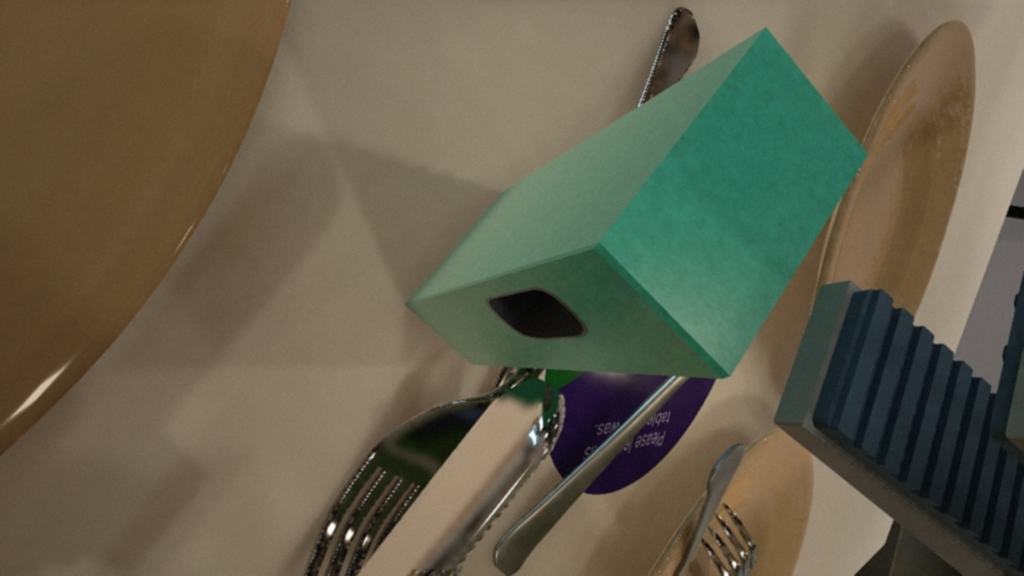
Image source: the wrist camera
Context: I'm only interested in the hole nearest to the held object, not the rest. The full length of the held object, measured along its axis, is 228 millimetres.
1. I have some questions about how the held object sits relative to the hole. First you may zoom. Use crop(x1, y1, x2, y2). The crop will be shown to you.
crop(300, 176, 700, 576)
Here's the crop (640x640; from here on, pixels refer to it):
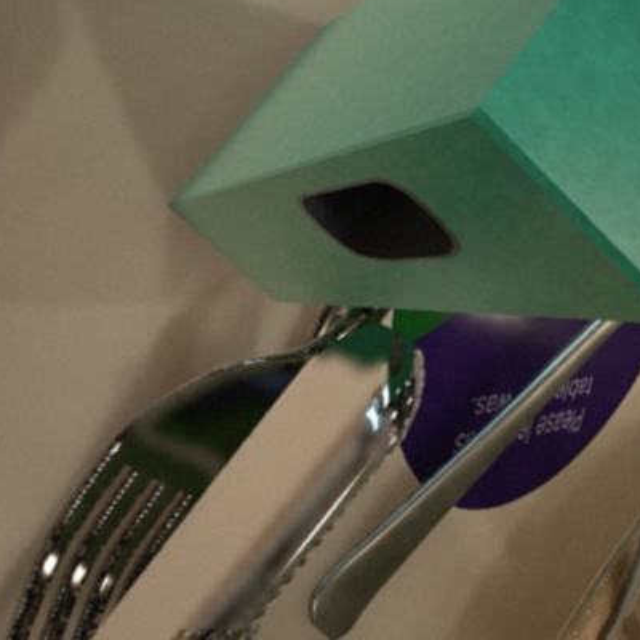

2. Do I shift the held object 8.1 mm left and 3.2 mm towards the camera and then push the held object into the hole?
Not yet. Swing the held object's tail end 2° right and 9° towards the camera, pivoting on its leading end. Then make that move, and slide it straight in.

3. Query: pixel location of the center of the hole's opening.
(373,224)

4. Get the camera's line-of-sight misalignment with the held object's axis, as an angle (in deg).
85

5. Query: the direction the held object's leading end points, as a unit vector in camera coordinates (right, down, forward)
[0.64, -0.75, 0.17]

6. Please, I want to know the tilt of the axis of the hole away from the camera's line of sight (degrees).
72

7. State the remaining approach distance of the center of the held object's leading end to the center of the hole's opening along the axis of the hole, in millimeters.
5.9 mm

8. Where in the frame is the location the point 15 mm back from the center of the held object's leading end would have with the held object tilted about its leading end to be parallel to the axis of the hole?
(300,474)

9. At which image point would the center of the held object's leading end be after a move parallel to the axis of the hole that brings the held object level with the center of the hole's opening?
(437,287)

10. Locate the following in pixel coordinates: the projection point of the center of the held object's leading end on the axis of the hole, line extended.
(334,274)

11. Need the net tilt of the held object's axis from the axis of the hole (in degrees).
9
